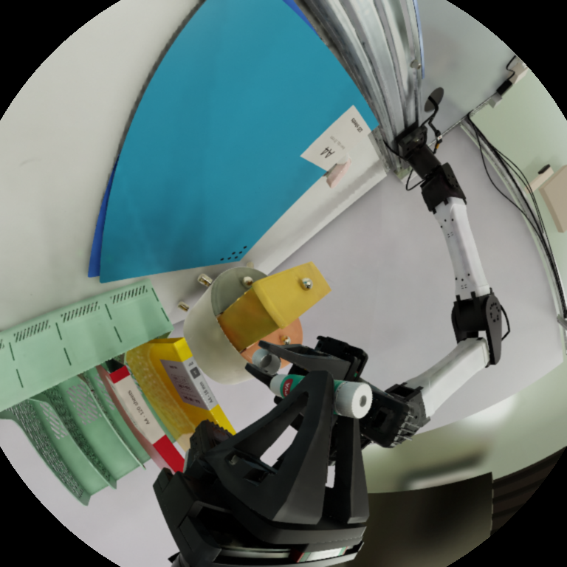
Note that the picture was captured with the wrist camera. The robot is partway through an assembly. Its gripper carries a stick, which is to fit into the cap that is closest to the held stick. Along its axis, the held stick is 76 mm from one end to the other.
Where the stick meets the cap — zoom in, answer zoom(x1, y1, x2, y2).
zoom(220, 320, 320, 420)
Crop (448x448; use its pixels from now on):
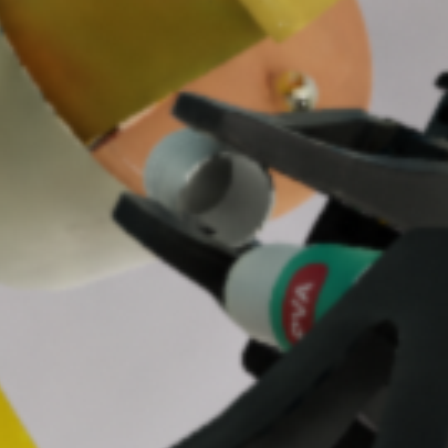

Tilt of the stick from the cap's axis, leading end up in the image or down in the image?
down

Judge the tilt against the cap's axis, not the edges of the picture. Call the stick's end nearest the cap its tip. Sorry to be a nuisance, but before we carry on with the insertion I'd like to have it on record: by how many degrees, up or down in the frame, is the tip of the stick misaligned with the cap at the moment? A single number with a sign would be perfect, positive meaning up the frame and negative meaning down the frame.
-10°

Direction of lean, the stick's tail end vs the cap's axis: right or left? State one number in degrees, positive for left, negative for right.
-11

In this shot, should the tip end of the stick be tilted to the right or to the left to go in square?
It should be tilted to the right.

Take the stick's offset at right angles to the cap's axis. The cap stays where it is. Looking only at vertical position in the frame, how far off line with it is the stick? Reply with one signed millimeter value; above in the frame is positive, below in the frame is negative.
-10 mm

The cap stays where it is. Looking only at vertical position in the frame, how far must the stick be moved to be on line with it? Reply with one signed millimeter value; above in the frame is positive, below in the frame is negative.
+10 mm

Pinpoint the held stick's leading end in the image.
(262, 289)

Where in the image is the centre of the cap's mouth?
(226, 201)

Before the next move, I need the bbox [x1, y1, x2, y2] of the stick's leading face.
[222, 244, 300, 333]

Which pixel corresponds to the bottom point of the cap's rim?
(227, 246)

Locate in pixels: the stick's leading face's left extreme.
(222, 298)

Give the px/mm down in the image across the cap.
5.1

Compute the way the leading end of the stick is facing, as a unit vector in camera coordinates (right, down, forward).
[-0.58, 0.22, 0.78]

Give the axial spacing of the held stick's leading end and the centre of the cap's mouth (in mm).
19

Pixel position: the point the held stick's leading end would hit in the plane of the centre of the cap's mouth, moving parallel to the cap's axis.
(220, 254)
